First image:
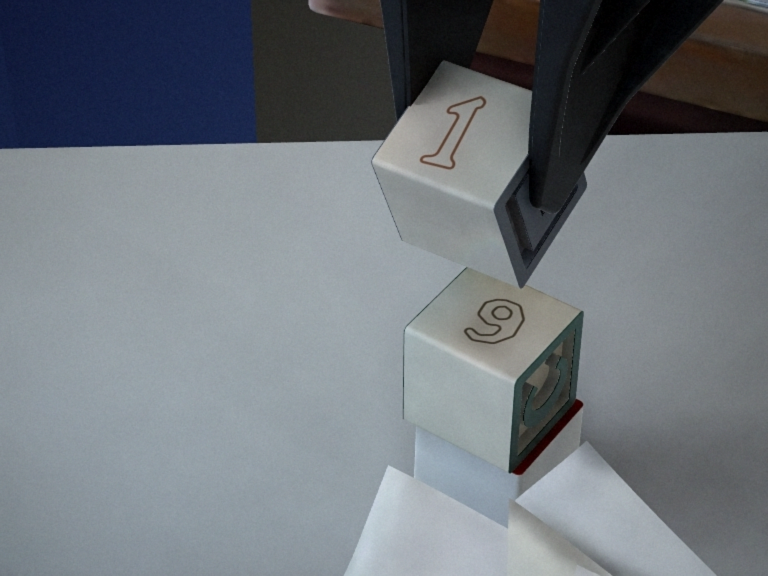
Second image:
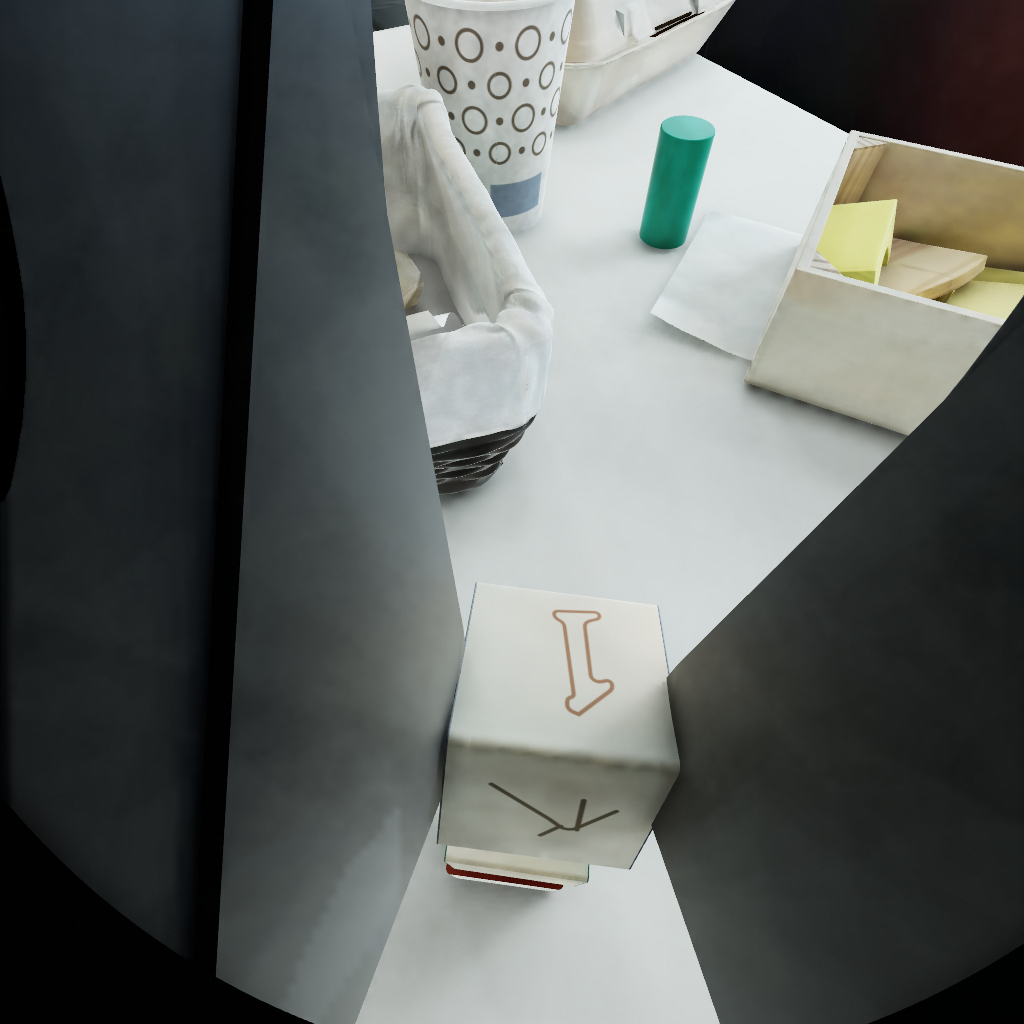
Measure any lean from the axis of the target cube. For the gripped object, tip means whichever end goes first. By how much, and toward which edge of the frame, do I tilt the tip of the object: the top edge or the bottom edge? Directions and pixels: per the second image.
19.5° toward the top edge
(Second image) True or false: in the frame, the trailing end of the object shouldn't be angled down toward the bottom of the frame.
False
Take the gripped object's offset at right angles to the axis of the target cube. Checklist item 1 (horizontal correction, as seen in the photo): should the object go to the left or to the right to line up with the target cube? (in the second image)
Left
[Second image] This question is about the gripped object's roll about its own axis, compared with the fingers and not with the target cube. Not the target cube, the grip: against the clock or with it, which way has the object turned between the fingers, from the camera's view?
against
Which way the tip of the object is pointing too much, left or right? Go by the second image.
It points too much to the left.
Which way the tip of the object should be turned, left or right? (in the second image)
It should be turned to the right.
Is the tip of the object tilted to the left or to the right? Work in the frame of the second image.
The tip is tilted to the left.
